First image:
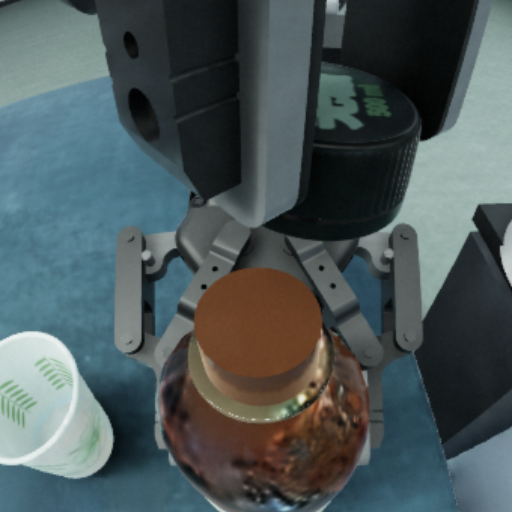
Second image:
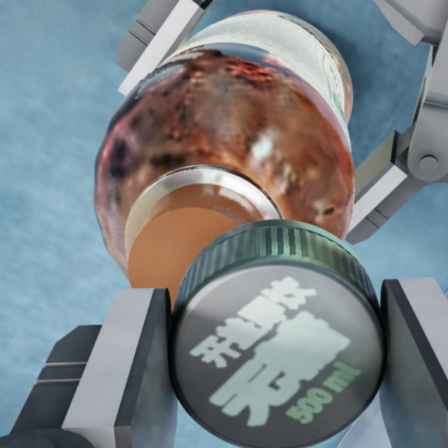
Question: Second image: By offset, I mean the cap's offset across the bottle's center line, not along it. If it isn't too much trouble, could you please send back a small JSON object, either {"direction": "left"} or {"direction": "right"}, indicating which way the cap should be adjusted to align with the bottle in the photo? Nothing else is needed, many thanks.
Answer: {"direction": "left"}
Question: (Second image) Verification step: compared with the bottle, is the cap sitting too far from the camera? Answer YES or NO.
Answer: NO
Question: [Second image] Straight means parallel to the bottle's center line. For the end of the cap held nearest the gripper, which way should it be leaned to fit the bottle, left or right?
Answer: left
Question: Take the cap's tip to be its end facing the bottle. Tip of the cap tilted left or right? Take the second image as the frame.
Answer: Left
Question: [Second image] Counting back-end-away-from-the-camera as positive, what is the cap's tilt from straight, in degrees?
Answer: -1.6 degrees
